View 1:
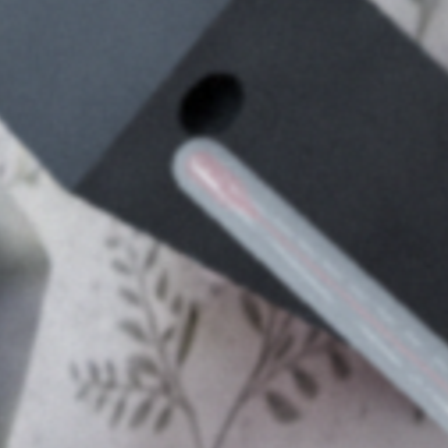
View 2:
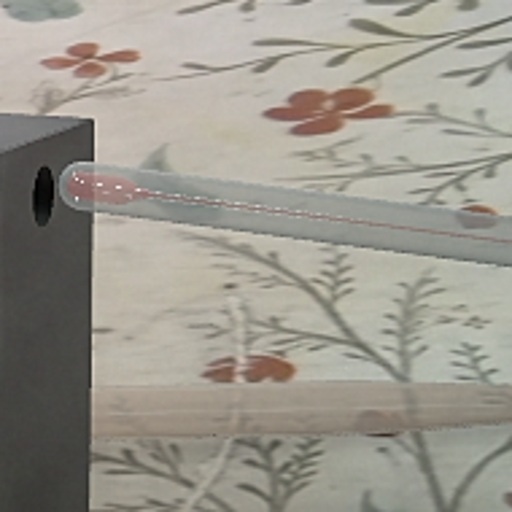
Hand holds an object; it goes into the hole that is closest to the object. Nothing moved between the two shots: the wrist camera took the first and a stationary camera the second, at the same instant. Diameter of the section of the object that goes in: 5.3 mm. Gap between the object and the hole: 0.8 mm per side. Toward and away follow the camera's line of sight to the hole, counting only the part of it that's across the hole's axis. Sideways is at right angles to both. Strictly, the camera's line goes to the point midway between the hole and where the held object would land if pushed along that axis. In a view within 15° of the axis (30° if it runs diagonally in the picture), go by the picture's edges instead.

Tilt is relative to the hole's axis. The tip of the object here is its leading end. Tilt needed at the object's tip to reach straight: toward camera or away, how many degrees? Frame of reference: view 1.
Away, 4°

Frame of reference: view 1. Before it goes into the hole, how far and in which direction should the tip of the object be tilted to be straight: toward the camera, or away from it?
4° away from the camera

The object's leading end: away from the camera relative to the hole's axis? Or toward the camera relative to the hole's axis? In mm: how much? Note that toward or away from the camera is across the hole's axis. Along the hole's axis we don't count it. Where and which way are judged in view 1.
Toward, 1.6 mm

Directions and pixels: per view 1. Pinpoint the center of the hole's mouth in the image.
x=211, y=105

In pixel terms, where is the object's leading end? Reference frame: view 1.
x=186, y=152

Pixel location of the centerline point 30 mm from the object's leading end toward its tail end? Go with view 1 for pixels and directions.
x=399, y=345

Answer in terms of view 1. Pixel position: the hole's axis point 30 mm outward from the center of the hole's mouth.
x=404, y=289

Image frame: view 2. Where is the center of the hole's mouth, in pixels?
x=43, y=196

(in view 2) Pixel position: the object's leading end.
x=59, y=182

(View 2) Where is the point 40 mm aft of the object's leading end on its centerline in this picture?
x=420, y=230

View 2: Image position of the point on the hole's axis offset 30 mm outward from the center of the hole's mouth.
x=308, y=212

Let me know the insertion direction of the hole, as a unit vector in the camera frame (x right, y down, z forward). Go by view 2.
[-0.93, -0.05, 0.36]

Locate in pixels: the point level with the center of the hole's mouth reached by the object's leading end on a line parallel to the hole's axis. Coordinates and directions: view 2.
x=29, y=181

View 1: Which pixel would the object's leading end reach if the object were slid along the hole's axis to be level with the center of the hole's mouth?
x=165, y=132

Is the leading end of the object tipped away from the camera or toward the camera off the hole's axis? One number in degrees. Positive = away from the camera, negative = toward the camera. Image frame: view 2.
-2

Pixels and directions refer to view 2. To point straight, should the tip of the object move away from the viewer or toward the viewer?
away

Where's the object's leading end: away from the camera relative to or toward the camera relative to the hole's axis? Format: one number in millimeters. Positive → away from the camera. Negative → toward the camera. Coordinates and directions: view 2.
-4.8

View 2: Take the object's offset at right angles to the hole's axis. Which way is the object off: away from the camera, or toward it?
toward
